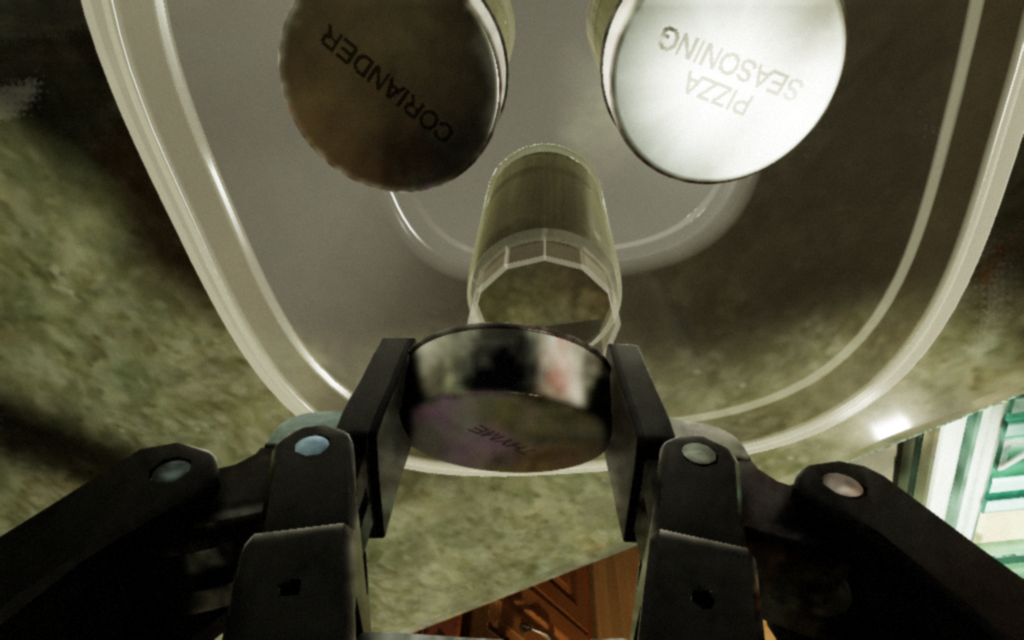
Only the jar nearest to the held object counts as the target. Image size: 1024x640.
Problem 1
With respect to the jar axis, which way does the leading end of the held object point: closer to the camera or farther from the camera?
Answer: Closer
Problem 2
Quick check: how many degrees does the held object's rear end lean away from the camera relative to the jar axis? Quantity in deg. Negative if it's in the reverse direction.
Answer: 24
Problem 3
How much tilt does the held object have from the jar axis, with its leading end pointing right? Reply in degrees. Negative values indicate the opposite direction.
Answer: 0
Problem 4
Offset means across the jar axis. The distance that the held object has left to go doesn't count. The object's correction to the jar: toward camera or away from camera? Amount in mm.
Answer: Away from camera, 0.9 mm.
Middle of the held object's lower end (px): x=508, y=376
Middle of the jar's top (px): x=543, y=324
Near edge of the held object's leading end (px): x=507, y=320
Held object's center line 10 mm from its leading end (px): x=505, y=420
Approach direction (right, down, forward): [0.05, -0.55, 0.84]
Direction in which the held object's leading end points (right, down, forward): [0.06, -0.84, 0.54]
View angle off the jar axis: 34 degrees
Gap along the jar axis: 22.5 mm
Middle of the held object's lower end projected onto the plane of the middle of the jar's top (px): x=512, y=319
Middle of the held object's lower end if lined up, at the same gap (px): x=543, y=381
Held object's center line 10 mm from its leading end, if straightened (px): x=505, y=408
